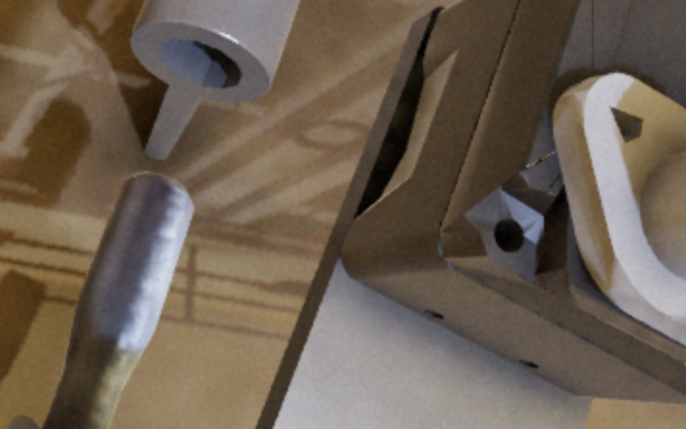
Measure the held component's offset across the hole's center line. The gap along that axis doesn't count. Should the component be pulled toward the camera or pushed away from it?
pushed

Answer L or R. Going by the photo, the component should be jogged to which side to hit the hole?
L

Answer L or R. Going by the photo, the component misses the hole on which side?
R

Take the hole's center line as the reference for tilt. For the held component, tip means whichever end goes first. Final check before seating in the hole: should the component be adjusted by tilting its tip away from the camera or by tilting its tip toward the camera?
It should be adjusted by tilting its tip 12° toward the camera.

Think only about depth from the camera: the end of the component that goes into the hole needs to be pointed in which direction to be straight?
Toward the camera
